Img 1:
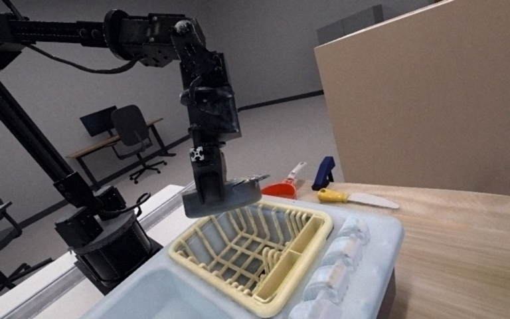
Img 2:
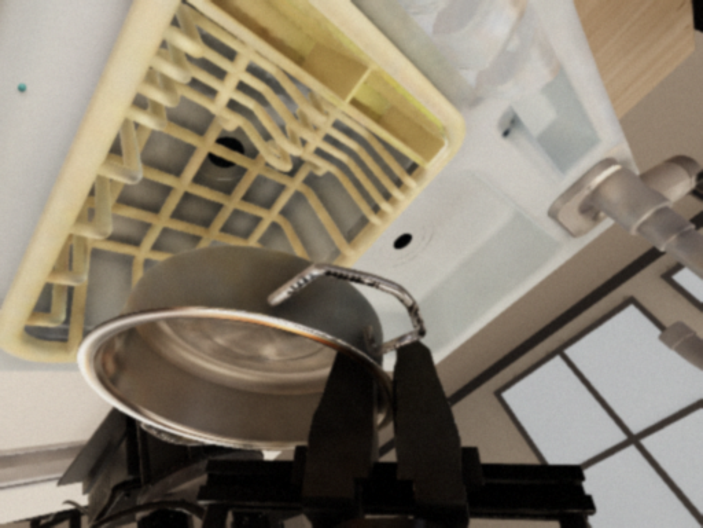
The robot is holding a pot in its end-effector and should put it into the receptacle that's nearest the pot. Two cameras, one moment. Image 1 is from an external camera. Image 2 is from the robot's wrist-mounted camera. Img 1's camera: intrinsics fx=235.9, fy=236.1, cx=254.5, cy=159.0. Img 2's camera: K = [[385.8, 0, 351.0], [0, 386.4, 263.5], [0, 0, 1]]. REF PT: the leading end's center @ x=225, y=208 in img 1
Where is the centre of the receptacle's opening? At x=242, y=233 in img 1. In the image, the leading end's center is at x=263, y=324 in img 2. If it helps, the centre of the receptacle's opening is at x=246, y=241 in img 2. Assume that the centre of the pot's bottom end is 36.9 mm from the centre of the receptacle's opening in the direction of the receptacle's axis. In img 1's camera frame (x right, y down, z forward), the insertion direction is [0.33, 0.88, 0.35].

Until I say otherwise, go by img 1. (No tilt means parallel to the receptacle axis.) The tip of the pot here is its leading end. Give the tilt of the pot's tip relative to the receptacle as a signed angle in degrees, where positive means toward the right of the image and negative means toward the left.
-12°
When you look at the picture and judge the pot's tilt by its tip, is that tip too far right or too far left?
The tip is too far left.
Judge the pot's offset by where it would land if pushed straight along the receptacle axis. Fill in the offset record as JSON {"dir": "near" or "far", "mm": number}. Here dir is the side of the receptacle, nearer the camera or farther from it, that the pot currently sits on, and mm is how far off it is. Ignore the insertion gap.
{"dir": "far", "mm": 6.1}
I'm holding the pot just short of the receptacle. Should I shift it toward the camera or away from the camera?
I should shift it toward the camera.
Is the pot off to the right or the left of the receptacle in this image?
The left
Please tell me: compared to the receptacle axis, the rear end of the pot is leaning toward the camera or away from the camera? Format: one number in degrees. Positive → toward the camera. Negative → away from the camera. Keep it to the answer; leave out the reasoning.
-24
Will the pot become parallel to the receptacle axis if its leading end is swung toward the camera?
No
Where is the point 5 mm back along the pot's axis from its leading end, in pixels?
x=224, y=204
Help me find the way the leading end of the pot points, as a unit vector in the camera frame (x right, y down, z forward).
[0.24, 0.97, -0.10]
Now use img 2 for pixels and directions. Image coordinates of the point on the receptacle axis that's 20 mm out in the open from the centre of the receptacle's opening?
x=258, y=276
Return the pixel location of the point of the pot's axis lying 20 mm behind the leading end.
x=251, y=372
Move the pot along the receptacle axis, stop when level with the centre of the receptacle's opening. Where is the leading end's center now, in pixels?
x=241, y=256
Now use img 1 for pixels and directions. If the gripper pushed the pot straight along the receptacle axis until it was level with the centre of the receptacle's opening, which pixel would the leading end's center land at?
x=236, y=232
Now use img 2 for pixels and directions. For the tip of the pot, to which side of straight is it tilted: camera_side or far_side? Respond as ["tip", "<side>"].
["tip", "far_side"]
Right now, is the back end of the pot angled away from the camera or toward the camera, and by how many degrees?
Toward the camera, 5 degrees
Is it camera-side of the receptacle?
No.
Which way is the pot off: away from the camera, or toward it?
away
